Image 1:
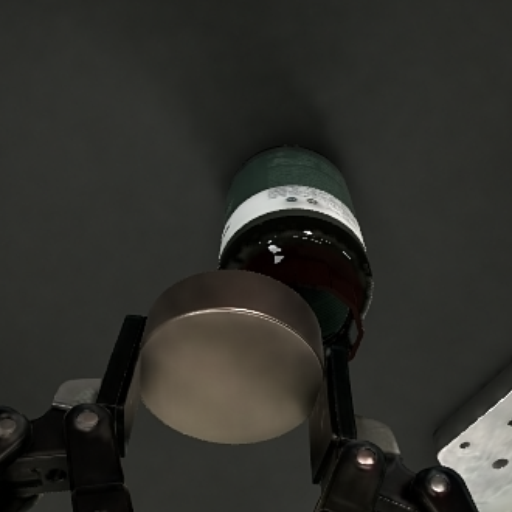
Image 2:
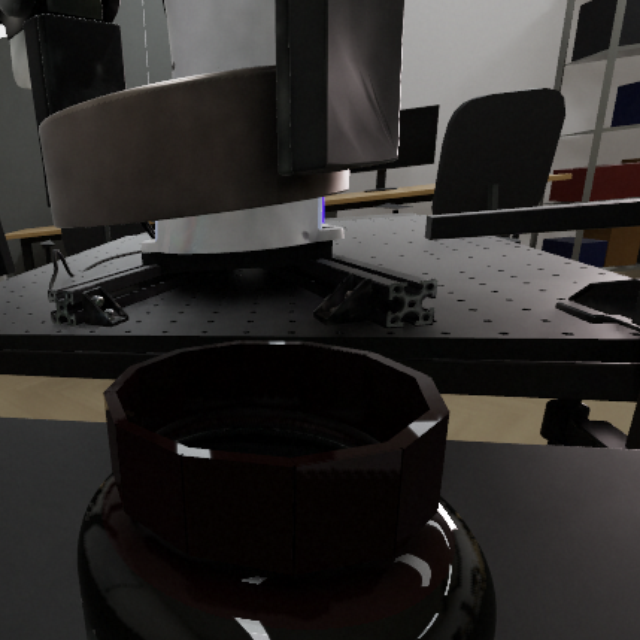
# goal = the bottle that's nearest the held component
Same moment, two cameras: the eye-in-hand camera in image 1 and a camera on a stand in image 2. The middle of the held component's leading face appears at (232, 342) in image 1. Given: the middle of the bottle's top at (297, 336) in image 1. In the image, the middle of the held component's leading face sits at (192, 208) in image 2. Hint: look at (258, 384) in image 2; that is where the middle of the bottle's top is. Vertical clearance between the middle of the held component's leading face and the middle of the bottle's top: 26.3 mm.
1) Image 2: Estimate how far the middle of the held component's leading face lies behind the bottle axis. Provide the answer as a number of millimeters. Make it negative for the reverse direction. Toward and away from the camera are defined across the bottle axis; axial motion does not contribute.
27.5

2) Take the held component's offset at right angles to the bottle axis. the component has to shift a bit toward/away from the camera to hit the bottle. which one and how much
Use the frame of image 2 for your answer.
toward, 27.5 mm

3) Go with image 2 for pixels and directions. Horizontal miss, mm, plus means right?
-10.0 mm

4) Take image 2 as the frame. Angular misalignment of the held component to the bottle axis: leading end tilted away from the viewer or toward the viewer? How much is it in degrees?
Away, 1 deg

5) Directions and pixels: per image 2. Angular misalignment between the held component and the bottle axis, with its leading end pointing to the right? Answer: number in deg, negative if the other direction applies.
1
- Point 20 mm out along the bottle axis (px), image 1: (300, 374)
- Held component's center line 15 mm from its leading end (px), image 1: (228, 377)
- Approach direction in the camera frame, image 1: [0.06, -0.63, 0.78]
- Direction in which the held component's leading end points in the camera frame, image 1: [0.07, -0.64, 0.77]
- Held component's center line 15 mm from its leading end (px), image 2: (186, 124)
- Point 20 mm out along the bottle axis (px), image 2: (256, 254)
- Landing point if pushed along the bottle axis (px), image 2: (198, 337)
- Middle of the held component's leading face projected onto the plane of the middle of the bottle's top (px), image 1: (236, 292)

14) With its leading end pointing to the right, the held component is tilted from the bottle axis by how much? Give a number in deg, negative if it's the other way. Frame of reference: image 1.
1

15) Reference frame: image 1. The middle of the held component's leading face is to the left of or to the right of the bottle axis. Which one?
Left
